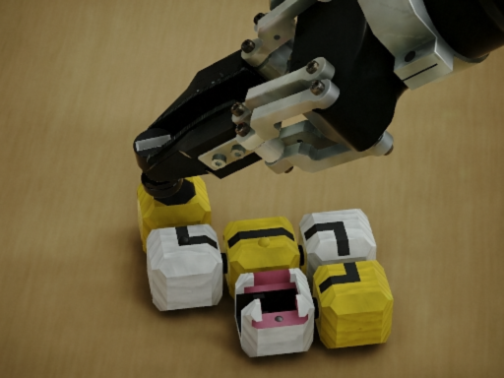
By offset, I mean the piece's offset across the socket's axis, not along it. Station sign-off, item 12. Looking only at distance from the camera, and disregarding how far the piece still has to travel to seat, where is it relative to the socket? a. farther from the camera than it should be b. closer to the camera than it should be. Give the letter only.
b
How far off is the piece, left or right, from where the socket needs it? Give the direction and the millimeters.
4 mm left
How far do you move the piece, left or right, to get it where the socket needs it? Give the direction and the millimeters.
4 mm right
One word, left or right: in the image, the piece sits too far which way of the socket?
left
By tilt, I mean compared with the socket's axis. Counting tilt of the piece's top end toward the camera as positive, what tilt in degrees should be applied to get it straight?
-6°
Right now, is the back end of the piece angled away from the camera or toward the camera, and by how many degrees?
Toward the camera, 6 degrees
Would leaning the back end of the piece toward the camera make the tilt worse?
Yes
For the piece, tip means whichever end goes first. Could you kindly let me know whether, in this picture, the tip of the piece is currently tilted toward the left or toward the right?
The tip is tilted toward the right.
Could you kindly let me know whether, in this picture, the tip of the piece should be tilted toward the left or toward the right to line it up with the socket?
The tip should be tilted toward the left.
